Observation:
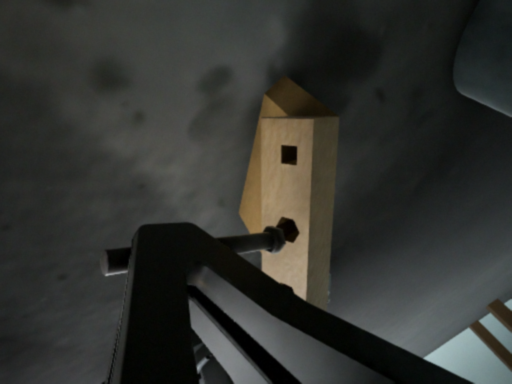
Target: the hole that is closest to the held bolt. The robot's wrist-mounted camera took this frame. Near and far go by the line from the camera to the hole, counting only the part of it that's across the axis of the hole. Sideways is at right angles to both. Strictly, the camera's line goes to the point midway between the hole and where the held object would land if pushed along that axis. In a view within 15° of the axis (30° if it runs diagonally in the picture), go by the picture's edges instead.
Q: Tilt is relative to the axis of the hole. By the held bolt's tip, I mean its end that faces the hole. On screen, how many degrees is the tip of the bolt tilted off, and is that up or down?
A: 15°, down

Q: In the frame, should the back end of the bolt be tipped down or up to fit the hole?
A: down

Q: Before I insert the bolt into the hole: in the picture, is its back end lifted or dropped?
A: Lifted

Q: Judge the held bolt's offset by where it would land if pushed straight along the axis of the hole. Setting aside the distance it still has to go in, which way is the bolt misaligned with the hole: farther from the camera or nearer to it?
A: Nearer
